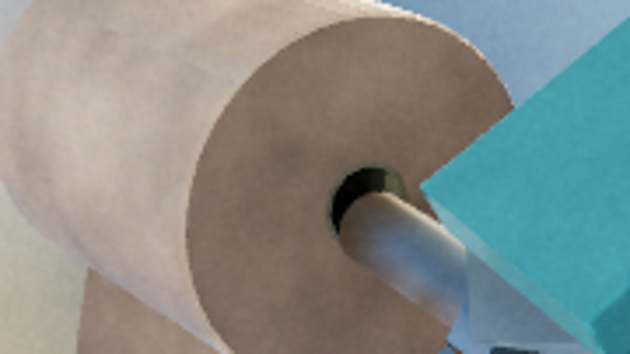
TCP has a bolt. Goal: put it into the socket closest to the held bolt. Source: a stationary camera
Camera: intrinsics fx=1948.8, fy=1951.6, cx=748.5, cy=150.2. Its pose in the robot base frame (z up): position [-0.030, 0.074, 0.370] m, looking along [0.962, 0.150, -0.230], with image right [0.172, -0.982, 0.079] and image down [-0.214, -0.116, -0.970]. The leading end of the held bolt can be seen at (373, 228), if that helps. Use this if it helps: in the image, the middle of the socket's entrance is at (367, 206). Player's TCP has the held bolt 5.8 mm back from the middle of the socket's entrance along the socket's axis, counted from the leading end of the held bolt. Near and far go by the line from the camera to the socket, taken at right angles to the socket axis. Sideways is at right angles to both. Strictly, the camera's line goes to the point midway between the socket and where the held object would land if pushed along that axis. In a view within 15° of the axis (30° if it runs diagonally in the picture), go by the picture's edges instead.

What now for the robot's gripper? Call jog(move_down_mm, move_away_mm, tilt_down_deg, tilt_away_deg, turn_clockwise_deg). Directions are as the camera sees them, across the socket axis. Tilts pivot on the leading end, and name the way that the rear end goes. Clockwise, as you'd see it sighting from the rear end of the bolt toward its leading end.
jog(-1.3, 2.4, -4, 2, 0)
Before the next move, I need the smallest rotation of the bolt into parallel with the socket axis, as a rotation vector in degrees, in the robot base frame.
[-2, 1, 4]
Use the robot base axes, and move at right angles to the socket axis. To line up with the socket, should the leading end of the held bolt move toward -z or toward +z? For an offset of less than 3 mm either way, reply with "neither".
neither
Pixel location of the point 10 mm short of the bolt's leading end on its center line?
(435, 268)
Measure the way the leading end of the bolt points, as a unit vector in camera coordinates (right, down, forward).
[-0.60, -0.27, 0.75]
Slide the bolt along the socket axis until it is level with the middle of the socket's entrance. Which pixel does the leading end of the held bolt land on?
(336, 210)
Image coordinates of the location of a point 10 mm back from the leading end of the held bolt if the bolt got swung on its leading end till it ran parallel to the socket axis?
(443, 262)
